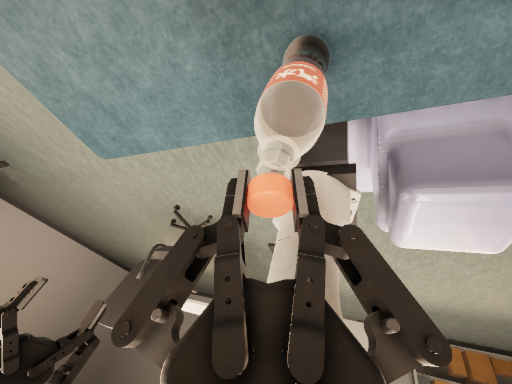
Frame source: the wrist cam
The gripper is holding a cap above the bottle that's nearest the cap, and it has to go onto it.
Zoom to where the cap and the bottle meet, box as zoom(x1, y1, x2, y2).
zoom(220, 130, 320, 230)
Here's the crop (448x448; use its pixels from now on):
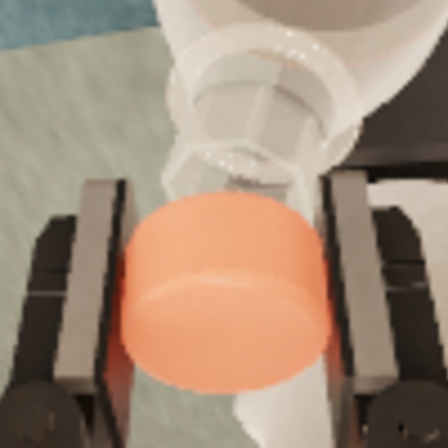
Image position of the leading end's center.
[223, 252]
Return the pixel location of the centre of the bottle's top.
[236, 196]
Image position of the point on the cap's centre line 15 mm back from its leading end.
[225, 334]
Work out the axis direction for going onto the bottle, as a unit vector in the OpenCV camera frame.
[0.26, -0.74, 0.62]
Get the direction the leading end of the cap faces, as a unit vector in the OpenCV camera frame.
[0.03, -0.79, 0.61]
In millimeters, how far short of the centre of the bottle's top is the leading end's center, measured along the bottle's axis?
8.5 mm
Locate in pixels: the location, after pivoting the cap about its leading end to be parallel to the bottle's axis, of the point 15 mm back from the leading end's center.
[200, 329]
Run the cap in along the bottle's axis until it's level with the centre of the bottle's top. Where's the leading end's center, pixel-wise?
[236, 212]
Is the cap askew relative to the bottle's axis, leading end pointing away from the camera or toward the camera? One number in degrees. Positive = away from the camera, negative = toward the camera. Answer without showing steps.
0
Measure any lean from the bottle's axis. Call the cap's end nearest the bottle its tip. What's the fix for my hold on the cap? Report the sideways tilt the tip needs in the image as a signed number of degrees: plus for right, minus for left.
14°
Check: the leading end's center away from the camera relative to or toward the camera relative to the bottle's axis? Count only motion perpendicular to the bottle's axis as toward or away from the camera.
Away
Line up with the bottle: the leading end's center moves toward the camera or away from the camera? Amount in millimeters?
Toward, 3.5 mm
